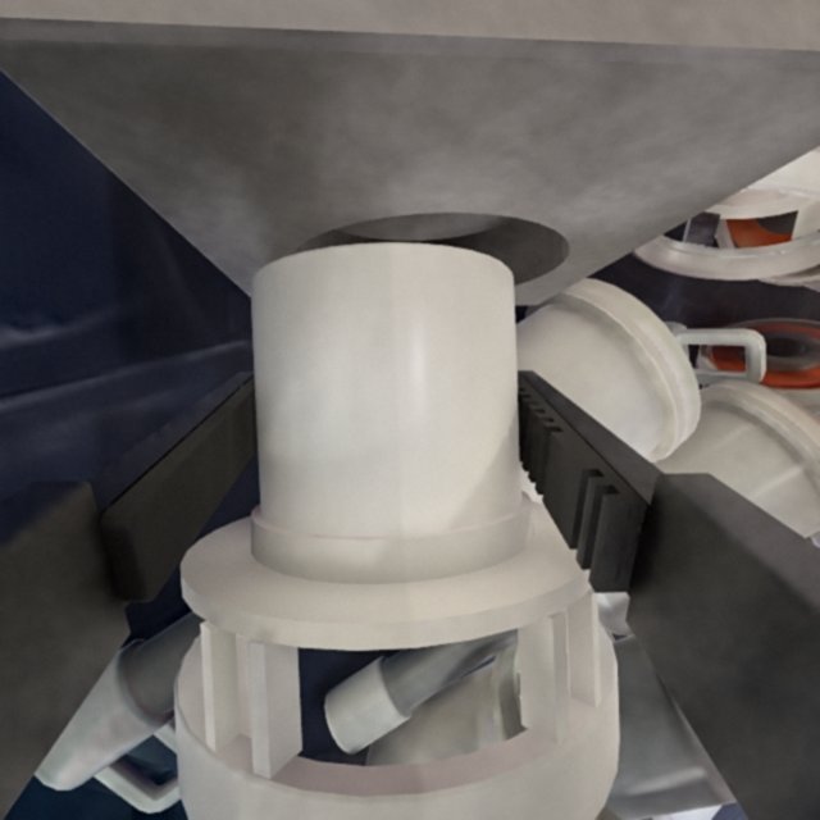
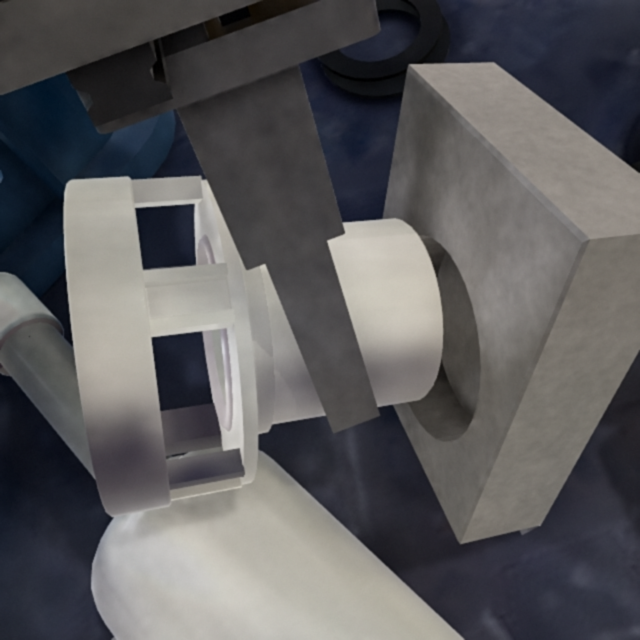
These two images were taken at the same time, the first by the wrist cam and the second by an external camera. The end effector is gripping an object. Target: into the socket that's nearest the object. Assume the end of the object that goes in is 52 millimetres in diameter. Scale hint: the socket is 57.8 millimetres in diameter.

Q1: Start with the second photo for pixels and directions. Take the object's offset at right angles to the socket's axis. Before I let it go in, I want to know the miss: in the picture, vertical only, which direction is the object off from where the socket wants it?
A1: Up

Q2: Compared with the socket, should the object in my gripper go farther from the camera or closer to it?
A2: It should go closer to the camera.
